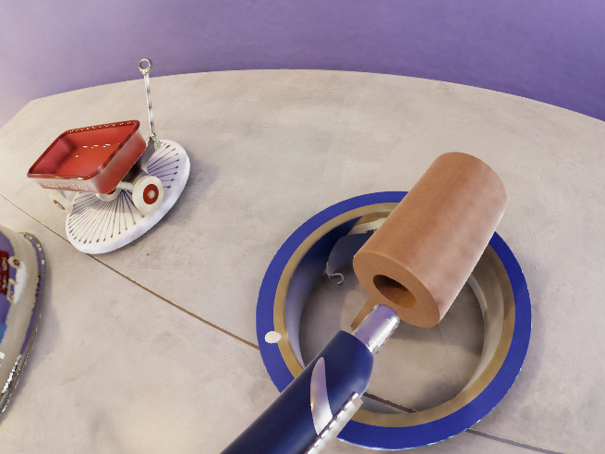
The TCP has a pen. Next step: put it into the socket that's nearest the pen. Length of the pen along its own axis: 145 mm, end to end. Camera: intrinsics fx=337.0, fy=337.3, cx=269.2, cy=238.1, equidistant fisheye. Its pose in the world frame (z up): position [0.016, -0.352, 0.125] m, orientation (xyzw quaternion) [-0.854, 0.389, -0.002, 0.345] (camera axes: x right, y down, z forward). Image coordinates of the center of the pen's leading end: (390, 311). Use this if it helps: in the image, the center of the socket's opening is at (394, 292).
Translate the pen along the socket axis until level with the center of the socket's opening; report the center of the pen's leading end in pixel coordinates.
(412, 281)

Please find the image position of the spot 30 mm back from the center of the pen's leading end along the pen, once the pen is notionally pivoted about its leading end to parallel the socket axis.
(286, 426)

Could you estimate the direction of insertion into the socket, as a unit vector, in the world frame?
[1.00, 0.00, 0.00]

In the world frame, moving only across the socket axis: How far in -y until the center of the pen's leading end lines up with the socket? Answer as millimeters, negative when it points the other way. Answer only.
-4.2

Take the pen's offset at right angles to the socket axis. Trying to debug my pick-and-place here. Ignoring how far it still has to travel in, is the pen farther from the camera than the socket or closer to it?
Closer

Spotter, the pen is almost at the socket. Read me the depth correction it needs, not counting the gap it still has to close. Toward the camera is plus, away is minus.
-10.1 mm

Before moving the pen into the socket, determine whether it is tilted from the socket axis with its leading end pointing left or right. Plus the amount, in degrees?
Left, 1°

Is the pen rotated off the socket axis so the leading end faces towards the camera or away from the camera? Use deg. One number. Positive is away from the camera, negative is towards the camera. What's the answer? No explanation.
5

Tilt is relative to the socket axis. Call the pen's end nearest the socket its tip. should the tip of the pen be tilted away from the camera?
no

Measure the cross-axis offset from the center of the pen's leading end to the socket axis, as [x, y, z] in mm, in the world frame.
[0.0, 4.2, -9.4]

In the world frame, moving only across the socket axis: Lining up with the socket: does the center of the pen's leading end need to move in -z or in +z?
-z

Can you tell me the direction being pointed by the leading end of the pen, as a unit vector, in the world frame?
[1.00, 0.03, -0.08]
